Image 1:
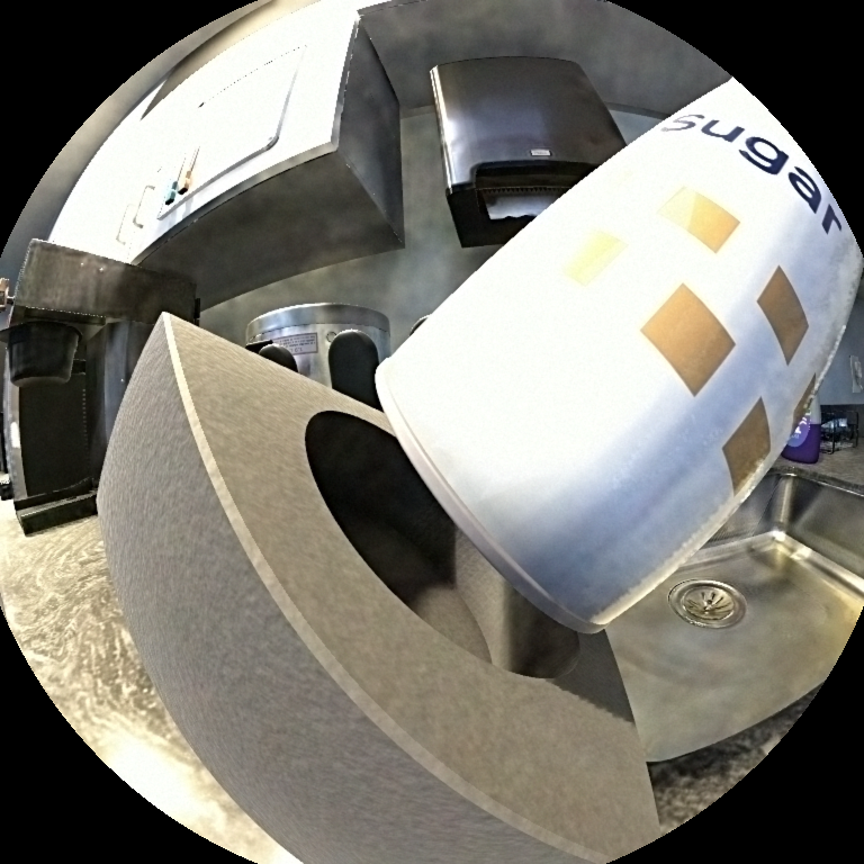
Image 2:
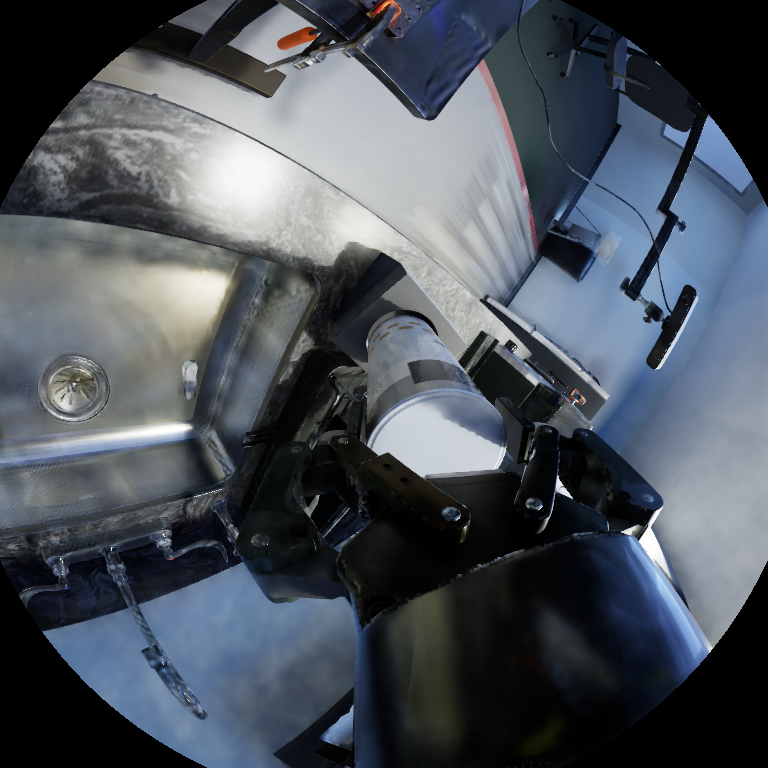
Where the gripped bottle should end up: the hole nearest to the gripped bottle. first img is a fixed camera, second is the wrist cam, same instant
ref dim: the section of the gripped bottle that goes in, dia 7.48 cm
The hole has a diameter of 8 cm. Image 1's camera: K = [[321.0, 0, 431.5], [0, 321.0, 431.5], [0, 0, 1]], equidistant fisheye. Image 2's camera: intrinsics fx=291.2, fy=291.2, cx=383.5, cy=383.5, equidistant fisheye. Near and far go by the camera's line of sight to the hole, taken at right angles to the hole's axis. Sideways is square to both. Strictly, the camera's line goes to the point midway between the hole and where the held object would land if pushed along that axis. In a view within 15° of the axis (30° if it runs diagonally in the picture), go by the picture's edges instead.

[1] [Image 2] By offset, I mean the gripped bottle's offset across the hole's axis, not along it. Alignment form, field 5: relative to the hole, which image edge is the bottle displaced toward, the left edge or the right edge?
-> Left edge
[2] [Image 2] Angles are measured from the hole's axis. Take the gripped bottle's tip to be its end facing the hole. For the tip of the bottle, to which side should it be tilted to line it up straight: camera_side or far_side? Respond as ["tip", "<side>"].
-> ["tip", "camera_side"]
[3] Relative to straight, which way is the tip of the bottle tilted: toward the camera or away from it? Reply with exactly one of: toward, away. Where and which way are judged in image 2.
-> away
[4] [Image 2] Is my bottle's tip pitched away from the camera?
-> Yes.
